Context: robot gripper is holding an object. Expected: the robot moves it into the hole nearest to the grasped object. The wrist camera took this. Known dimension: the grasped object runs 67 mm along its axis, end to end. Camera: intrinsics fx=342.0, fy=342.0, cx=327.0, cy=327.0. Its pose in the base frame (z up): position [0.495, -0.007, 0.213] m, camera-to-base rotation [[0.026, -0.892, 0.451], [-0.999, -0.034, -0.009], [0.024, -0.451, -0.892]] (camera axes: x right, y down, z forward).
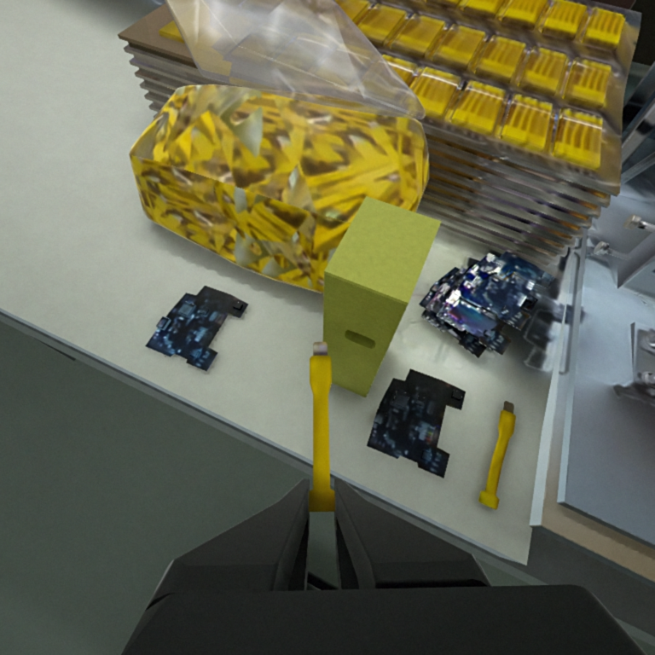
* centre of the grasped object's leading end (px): [320, 342]
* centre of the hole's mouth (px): [359, 339]
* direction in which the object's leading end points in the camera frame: [-0.02, -0.89, 0.45]
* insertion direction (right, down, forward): [0.41, -0.81, 0.42]
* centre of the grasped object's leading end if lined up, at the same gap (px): [350, 359]
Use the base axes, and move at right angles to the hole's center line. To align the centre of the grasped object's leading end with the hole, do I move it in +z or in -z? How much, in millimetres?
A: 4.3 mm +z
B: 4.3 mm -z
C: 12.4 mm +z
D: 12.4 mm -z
B
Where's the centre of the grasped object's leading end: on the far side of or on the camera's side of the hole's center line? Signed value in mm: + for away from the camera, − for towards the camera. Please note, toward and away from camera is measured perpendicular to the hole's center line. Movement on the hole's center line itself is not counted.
-2.3
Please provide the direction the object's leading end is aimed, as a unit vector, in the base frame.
[1.00, 0.04, 0.00]
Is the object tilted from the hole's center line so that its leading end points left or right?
left
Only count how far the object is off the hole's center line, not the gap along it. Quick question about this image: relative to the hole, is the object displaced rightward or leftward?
It's displaced leftward.
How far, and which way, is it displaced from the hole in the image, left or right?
15.8 mm left
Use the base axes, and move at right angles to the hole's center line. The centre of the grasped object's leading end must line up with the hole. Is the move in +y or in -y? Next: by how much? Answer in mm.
-y, 14.2 mm
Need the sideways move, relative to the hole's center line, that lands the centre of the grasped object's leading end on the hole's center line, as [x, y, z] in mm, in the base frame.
[-6.0, -14.2, -4.3]
